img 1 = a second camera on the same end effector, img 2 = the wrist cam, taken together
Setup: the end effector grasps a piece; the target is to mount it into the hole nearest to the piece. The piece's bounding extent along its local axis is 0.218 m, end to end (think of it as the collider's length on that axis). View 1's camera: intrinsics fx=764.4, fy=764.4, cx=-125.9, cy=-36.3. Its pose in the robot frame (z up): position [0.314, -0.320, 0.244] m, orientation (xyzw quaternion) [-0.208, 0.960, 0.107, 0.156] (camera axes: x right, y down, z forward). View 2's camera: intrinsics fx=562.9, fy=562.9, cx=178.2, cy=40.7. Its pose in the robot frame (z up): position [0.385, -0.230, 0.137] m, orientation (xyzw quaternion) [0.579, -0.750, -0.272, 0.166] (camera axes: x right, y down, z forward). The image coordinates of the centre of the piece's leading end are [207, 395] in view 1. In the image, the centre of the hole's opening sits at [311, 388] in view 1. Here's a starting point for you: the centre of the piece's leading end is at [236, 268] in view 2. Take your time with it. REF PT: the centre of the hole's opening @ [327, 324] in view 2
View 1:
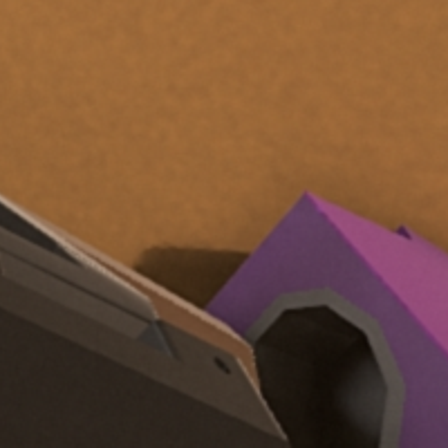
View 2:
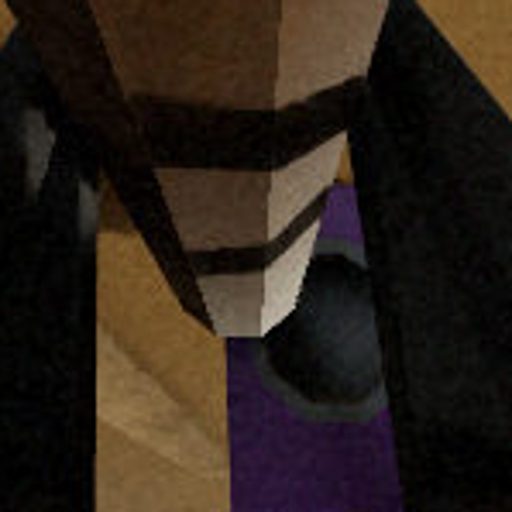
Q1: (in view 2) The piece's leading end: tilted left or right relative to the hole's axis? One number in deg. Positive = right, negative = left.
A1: -4
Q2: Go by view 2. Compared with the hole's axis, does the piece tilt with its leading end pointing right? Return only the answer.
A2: No
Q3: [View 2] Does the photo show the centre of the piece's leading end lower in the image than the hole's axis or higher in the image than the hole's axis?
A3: Higher
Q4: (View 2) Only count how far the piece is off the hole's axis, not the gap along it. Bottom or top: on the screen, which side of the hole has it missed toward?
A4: top
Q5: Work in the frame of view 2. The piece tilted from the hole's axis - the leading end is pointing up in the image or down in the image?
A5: Down
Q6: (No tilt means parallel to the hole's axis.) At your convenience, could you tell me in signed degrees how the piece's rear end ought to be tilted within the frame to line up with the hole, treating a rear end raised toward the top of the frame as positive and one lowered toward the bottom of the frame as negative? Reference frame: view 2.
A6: -7°
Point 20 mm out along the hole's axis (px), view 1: [242, 361]
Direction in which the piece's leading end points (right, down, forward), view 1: [0.85, 0.51, 0.10]
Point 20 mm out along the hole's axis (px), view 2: [331, 323]
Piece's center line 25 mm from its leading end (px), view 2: [233, 243]
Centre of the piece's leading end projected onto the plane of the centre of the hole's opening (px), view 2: [237, 270]
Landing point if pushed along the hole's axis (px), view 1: [222, 400]
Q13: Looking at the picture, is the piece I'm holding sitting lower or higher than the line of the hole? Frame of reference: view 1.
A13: lower
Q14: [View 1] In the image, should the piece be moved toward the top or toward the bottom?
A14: Top
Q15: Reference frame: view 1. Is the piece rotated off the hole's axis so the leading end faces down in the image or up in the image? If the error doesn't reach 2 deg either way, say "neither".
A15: Down
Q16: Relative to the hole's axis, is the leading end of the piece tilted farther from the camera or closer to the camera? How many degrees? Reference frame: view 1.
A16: 4 deg closer
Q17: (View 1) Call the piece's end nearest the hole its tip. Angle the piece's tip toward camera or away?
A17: away
